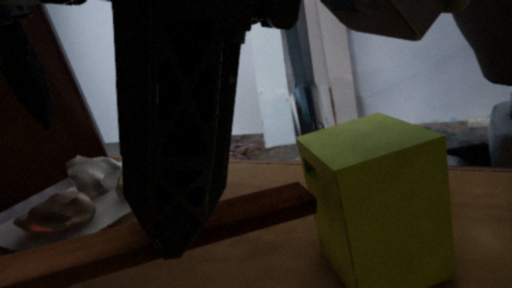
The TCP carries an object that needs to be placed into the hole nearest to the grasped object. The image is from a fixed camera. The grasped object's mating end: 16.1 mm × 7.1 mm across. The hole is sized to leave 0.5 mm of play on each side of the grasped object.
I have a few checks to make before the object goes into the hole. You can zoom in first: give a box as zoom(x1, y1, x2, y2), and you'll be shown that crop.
zoom(200, 80, 380, 260)
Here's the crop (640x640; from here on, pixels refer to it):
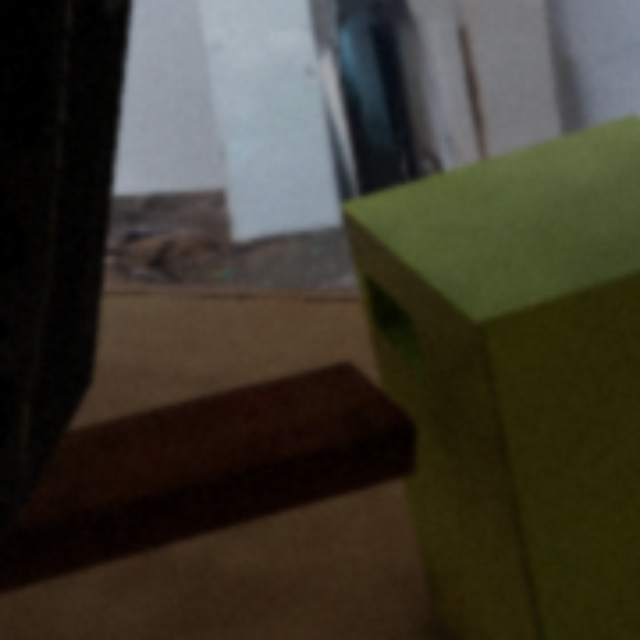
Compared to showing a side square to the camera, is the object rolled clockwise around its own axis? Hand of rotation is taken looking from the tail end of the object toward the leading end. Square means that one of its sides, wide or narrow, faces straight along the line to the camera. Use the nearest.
yes
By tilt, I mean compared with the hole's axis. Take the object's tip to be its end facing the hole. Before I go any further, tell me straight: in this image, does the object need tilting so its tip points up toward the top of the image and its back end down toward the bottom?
Yes
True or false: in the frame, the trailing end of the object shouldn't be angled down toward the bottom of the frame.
False
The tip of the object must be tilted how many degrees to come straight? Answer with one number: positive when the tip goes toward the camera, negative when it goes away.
+14°
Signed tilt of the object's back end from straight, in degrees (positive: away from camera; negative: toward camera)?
-14°
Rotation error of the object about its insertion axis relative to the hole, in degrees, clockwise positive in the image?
+7
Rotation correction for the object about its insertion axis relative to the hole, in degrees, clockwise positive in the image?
-7
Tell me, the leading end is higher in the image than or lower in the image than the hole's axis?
lower
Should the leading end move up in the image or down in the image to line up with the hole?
up
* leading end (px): (380, 415)
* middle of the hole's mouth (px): (392, 323)
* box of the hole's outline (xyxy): [363, 269, 425, 382]
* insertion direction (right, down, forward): [0.95, -0.29, 0.10]
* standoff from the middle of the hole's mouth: 5 mm
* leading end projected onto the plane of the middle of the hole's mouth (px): (420, 402)
